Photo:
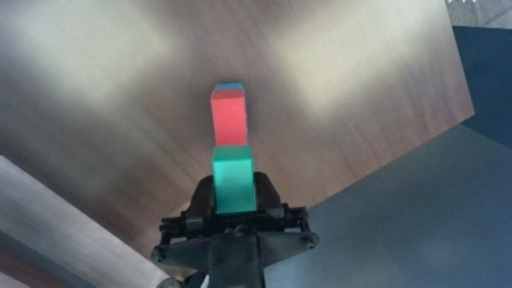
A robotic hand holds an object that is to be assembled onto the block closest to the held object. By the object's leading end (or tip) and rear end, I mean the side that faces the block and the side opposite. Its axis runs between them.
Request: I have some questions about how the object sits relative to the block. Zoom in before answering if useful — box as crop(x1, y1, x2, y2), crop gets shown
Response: crop(120, 80, 300, 260)
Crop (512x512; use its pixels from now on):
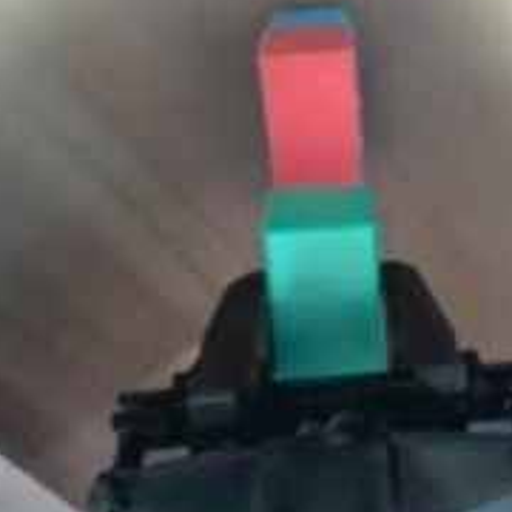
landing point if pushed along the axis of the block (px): (325, 231)
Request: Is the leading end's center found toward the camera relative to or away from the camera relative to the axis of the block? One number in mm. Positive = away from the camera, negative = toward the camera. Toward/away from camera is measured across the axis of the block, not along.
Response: 32.5
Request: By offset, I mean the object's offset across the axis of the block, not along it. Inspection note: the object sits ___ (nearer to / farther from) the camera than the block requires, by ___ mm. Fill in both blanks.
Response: Farther from, 32.5 mm
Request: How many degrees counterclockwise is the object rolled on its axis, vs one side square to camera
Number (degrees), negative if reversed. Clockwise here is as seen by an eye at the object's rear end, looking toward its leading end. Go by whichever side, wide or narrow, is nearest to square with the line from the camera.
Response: 3
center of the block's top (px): (313, 143)
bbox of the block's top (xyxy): [256, 48, 364, 228]
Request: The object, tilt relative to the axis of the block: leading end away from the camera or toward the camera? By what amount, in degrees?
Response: away, 5°
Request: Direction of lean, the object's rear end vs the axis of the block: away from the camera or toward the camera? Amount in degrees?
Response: toward, 5°
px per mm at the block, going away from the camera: 2.9
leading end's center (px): (326, 274)
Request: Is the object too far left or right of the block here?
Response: right
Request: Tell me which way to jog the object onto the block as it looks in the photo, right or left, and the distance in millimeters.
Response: Left, 3.3 millimeters
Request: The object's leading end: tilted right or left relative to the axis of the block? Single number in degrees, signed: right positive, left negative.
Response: 1
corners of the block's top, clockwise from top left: (256, 54), (354, 48), (364, 221), (277, 228)
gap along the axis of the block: 25.4 mm
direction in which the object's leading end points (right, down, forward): [-0.08, -0.38, 0.92]
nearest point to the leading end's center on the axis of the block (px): (313, 179)
